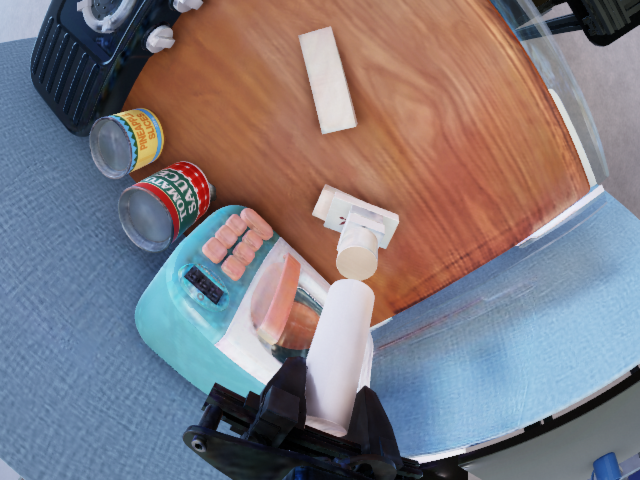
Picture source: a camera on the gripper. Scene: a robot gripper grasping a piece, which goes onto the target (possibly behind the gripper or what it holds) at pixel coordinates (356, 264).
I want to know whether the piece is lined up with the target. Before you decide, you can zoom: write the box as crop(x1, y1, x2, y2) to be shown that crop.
crop(230, 200, 510, 480)
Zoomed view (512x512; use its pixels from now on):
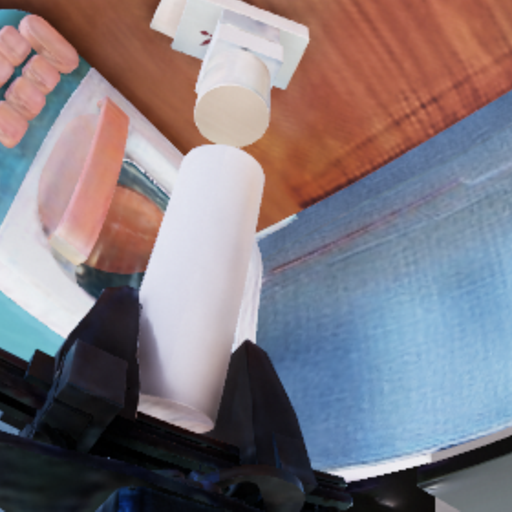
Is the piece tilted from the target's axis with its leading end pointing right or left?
Right
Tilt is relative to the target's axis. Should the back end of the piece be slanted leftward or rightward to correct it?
It should be slanted rightward.
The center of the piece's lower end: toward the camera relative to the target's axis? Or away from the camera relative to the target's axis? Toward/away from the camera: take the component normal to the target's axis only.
Away
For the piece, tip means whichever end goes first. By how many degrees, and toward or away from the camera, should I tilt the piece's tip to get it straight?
9 degrees, away from the camera.
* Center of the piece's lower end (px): x=222, y=174
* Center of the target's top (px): x=231, y=117
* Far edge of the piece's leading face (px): x=218, y=200
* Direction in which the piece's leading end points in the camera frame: [0.25, -0.60, 0.76]
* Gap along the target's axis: 30 mm
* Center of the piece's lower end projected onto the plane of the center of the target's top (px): x=229, y=126
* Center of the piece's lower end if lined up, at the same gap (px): x=224, y=164
